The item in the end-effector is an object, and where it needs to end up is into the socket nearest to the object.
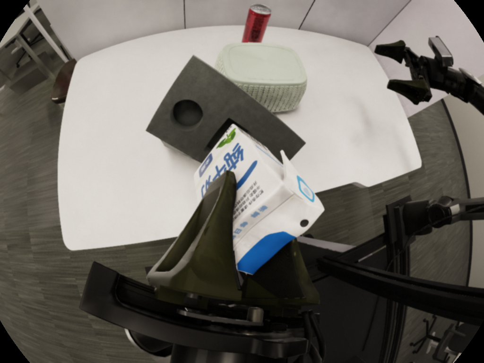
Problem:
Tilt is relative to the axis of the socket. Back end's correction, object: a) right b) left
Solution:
b

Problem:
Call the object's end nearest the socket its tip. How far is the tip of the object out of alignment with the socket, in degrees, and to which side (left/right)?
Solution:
5 degrees, left

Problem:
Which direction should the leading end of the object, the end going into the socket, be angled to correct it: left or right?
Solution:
right

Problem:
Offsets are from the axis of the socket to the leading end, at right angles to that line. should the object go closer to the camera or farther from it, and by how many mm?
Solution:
farther from the camera, 25.8 mm

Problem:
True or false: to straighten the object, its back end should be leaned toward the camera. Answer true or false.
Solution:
false
